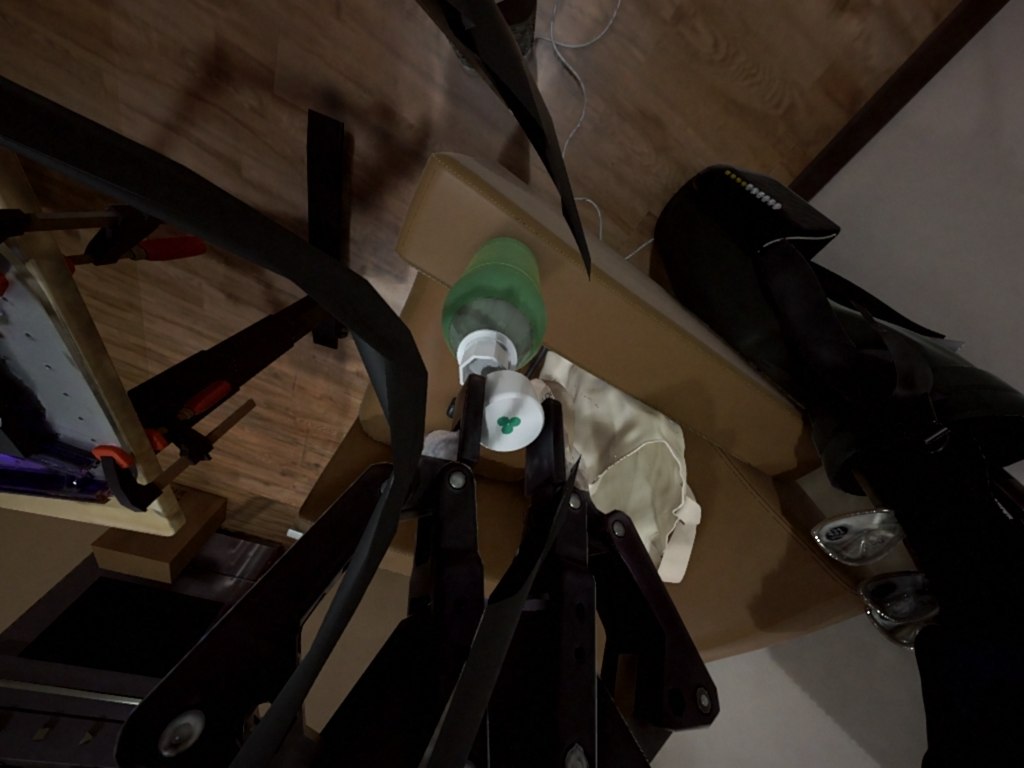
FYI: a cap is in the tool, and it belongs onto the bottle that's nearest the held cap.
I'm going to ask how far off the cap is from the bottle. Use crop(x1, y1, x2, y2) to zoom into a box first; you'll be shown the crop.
crop(420, 300, 580, 460)
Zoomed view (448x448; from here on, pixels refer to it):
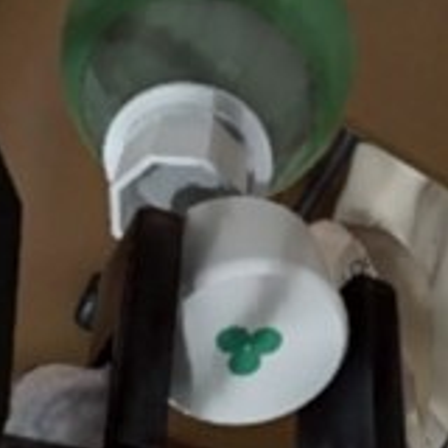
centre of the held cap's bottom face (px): (231, 277)
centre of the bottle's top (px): (176, 215)
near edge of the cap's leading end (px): (243, 196)
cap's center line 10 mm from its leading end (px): (240, 315)
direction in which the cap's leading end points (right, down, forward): [-0.16, -0.52, 0.84]
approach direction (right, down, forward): [0.03, -0.57, 0.82]
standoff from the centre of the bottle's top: 14.0 mm
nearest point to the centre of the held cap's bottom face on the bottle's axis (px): (167, 263)
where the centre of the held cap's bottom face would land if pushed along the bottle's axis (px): (235, 229)
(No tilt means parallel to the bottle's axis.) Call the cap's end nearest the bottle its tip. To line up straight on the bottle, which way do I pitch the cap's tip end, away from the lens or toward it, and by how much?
Toward the lens, 4°
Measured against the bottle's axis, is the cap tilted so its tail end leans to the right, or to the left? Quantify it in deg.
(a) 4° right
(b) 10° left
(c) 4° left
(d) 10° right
d
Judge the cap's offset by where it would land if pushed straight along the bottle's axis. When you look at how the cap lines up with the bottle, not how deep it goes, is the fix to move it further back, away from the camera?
No
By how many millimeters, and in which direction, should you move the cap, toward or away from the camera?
1.3 mm toward the camera
